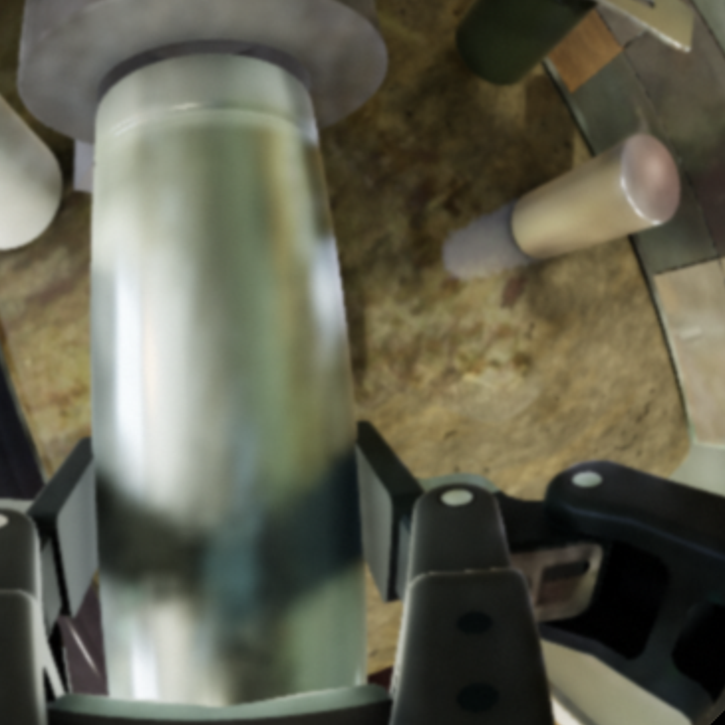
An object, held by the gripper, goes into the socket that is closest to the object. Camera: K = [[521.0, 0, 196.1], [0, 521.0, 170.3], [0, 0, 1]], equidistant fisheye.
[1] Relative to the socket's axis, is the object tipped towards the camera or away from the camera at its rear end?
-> Towards
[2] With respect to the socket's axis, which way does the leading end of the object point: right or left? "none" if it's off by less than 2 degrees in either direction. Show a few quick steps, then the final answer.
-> Leading end at (204, 119)
50 mm back along its center line: (217, 320)
If it were straight, that would be at (218, 323)
The difference has a component of 0.2 px left
At about 4.53 px/mm, that's 0.2 / 4.53 = 0.0 mm
Its rear end leans asin(0.0 / 50) = 0° that way
Final answer: none
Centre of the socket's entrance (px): (204, 96)
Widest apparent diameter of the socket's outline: 214 px
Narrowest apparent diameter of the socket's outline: 95 px
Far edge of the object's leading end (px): (207, 167)
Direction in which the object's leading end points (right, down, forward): [-0.05, -0.90, 0.44]
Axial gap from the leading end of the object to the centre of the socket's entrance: 6.6 mm
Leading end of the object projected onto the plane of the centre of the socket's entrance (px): (202, 96)
